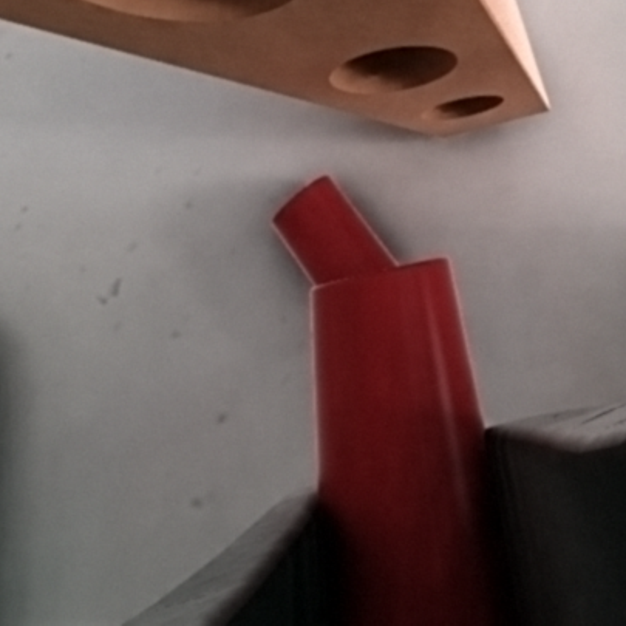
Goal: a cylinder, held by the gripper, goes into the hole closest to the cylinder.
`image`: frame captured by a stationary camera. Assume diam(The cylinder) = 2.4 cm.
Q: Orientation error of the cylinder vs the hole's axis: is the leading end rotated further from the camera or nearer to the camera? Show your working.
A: Leading end at (381,271)
30 mm back along its center line: (414,533)
If it were straight, that would be at (409,518)
The difference has a component of 18.7 px nearer to the camera
At about 5.39 px/mm, that's 18.7 / 5.39 = 3.5 mm
Its rear end leans asin(3.5 / 30) = 7° that way, so its leading end points further from the camera
Final answer: further

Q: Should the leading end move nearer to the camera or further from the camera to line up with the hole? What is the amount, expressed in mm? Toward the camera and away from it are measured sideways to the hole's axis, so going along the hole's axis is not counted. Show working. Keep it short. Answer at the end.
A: Leading end at (381,271), hole at (395,72)
Gap along the axis ≈ 34.1 mm
Pushed straight in, it lands at (360,84)
Its miss has a component of 6.5 px further from the camera
Scale that way ≈ 1.58 px/mm
Offset = 6.5 / 1.58 = 4.1 mm
Final answer: nearer, 4.1 mm
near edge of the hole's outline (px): (395,47)
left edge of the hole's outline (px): (330,82)
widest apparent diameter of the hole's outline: 130 px
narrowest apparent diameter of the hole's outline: 44 px
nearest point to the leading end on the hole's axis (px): (424,265)
